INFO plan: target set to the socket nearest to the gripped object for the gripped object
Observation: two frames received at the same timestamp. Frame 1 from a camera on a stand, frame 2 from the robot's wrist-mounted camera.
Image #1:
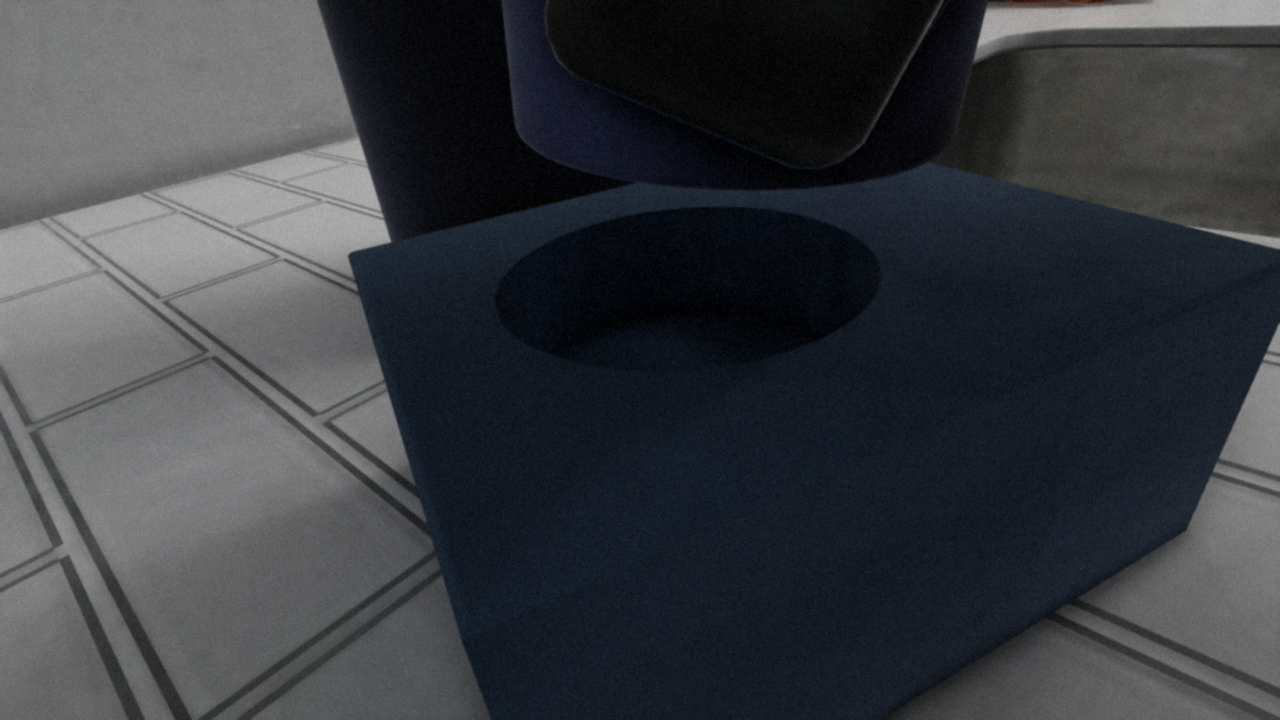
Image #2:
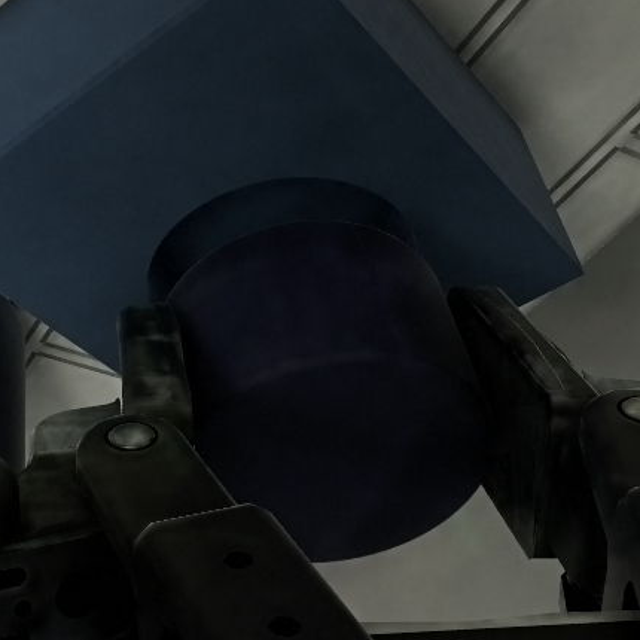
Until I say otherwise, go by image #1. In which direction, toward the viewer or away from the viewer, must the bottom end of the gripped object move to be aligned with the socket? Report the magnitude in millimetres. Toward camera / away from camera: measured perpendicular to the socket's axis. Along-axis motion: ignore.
0.6 mm away
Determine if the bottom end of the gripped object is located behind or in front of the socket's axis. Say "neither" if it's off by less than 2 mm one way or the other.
neither
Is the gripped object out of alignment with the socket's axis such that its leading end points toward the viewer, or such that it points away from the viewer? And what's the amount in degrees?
1° away
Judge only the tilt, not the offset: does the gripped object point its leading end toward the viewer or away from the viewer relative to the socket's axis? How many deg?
1° away
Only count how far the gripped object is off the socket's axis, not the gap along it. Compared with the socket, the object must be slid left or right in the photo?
Left
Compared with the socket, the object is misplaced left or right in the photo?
Right
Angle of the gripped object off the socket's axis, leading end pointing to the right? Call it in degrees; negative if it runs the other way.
-5
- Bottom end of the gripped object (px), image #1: [727, 125]
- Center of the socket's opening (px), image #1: [682, 269]
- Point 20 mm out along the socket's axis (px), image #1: [669, 85]
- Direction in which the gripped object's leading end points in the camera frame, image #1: [0.01, 0.84, 0.54]
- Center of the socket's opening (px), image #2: [280, 277]
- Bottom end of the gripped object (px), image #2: [296, 328]
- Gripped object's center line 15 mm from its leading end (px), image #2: [315, 402]
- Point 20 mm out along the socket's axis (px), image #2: [300, 374]
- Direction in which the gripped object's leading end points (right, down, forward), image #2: [-0.01, -0.66, 0.75]
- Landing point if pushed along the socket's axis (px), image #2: [281, 253]
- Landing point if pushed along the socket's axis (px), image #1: [731, 268]
